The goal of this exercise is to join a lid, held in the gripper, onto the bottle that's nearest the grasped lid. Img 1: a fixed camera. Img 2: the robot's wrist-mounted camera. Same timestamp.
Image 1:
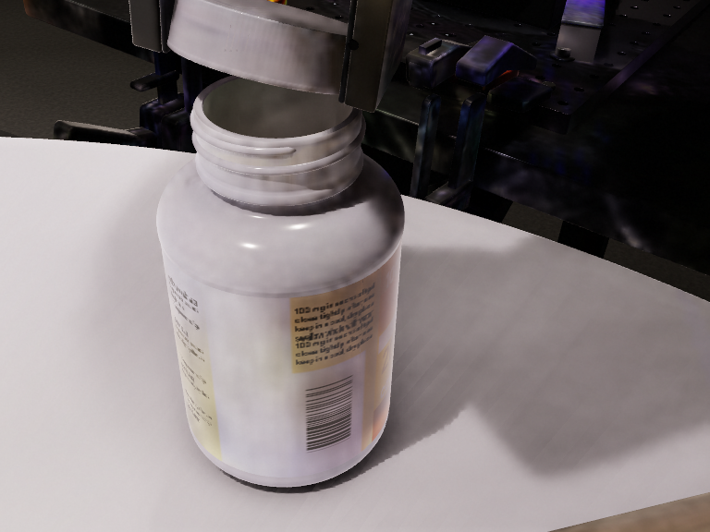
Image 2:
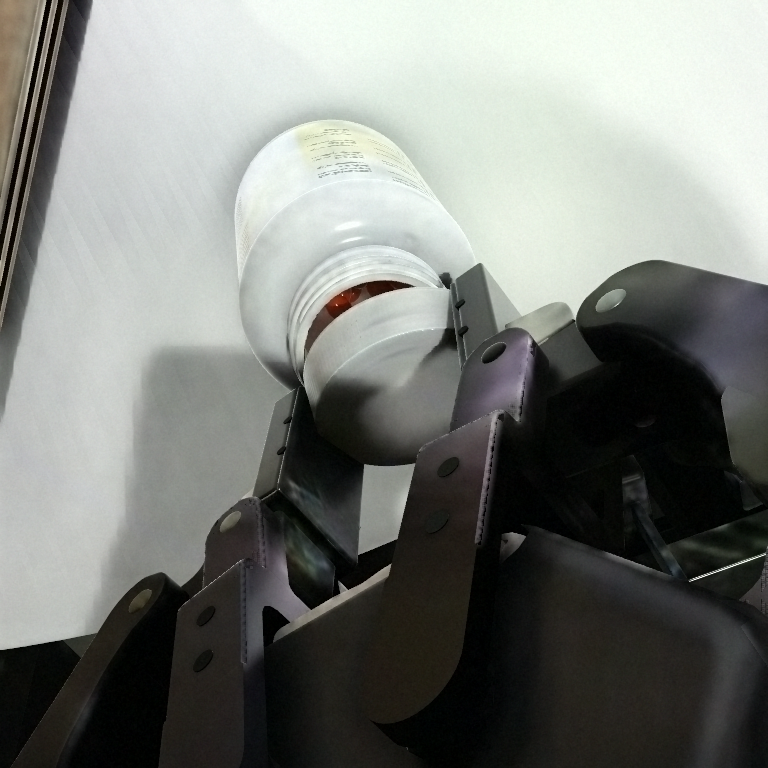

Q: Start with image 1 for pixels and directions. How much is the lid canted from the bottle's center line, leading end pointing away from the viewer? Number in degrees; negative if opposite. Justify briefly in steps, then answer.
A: If it were straight, the lid would be seen about 67° from end-on
It's seen about 81° from end-on
Its tail end leans 81 - 67 = 14° away from the viewer, so its leading end points toward the viewer
Final answer: -14

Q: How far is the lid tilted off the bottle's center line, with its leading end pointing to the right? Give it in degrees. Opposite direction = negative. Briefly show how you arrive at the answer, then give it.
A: Leading end at [265, 66]
10 mm back along its center line: [275, 16]
If it were straight, that would be at [263, 17]
The difference has a component of 12.3 px to the right
At about 5.05 px/mm, that's 12.3 / 5.05 = 2.4 mm
Its tail end leans asin(2.4 / 10) = 14° that way, so its leading end points to the left
Final answer: -14

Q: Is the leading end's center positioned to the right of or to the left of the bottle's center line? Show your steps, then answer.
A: Leading end at [265, 66], bottle at [278, 102]
Gap along the axis ≈ 7.0 mm
Pushed straight on, it lands at [266, 97]
Its miss has a component of 11.2 px to the left
Scale that way ≈ 4.8 px/mm
Offset = 11.2 / 4.8 = 2.3 mm
Final answer: Left

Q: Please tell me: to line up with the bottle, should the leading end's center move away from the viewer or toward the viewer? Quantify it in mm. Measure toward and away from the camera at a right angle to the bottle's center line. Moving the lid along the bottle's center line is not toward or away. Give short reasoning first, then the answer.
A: Image 1: leading end at [265, 66], bottle at [278, 102]
Image 2: leading end at [401, 362], bottle at [379, 351]
Let g be the gap along the axis, d the offset away from image 1's camera, and s the offset to the right in image 1
s ≈ -2.3 mm
In image 1 it looks 7.4 mm out along the axis: 0.9 g + 0.43 d = 7.4
In image 2 it looks 3.4 mm across the axis (right is positive): 0.67 d - 0.74 s = 3.4
Solving: g = 7.0 mm, d = 2.5 mm
Final answer: 2.5 mm toward
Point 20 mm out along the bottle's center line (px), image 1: [274, 6]
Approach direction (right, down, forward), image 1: [-0.03, 0.79, 0.61]
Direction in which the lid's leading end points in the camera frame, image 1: [-0.24, 0.90, 0.36]
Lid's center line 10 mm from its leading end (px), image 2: [414, 398]
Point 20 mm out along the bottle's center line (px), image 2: [396, 397]
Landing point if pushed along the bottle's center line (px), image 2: [395, 346]
